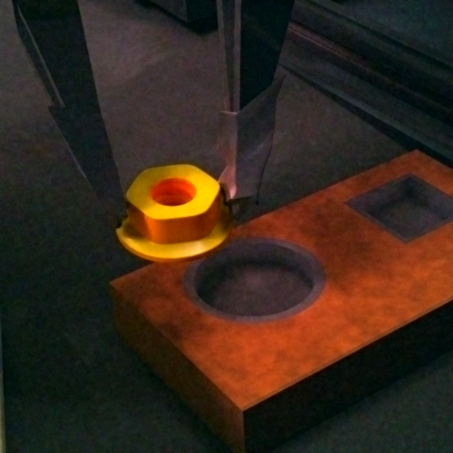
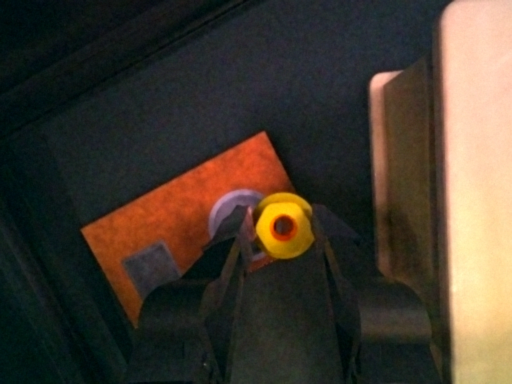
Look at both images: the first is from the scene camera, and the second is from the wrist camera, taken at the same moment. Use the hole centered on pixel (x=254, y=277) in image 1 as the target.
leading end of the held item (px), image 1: (175, 226)
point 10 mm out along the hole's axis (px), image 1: (253, 251)
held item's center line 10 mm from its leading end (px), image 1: (173, 198)
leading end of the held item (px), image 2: (283, 225)
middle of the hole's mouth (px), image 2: (244, 226)
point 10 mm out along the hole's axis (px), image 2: (242, 229)
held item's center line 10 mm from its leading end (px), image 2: (283, 227)
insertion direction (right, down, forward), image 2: [0.07, -0.09, 0.99]
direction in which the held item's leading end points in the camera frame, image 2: [0.10, -0.01, 1.00]
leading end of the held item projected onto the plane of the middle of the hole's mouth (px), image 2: (283, 217)
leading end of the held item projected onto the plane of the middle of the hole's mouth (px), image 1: (181, 297)
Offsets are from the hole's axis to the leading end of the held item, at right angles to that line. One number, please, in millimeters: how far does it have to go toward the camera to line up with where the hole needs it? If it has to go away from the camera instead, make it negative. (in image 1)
-8 mm
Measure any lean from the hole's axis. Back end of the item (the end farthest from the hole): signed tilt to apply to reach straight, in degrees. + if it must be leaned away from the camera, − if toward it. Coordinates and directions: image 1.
5°
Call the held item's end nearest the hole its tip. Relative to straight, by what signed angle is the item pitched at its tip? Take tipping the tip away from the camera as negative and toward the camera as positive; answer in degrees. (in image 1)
-5°
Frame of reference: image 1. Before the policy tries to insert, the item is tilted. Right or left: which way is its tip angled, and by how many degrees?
Left, 2 degrees
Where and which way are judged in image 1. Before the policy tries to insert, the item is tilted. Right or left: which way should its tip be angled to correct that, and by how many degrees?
Right, 2 degrees
